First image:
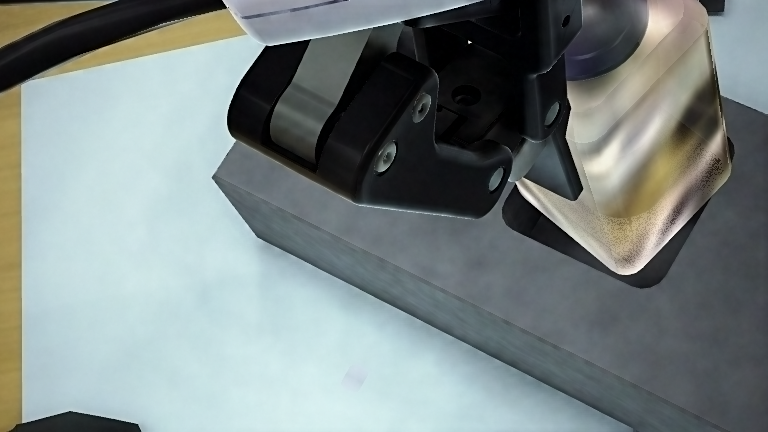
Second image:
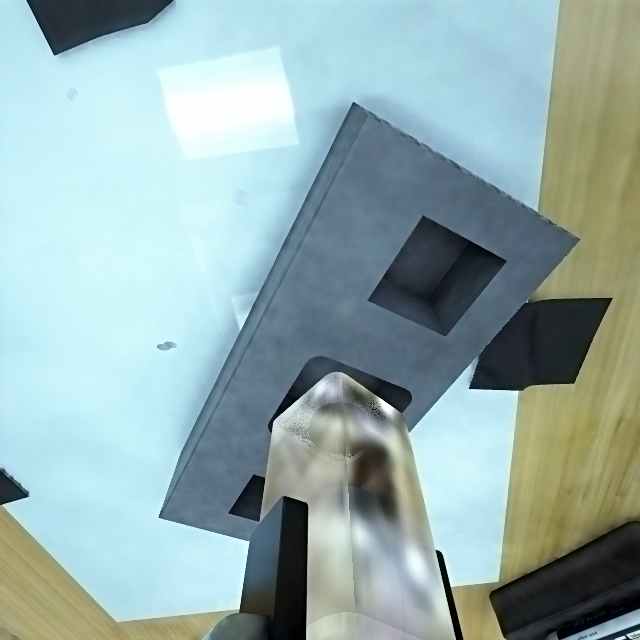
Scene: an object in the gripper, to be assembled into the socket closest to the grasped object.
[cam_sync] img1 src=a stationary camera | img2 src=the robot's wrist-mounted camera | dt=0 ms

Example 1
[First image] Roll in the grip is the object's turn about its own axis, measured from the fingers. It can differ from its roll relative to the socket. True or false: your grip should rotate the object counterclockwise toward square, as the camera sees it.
True
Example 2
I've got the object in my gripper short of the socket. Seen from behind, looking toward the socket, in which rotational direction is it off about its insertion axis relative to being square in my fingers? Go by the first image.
Clockwise
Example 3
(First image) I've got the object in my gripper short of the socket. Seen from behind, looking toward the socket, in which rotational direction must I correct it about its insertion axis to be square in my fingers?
Counter-clockwise
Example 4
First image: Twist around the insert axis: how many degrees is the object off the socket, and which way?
14°, clockwise
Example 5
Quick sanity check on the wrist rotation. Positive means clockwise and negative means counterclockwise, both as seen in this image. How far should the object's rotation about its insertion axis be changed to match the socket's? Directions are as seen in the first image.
-14°
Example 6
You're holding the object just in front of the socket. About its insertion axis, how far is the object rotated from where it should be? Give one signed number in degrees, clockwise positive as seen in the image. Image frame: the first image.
+14°
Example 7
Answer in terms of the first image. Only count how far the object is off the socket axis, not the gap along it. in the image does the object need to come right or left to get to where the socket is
left
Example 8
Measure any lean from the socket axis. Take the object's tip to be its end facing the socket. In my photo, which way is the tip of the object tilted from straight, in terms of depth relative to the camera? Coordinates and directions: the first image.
Away from the camera
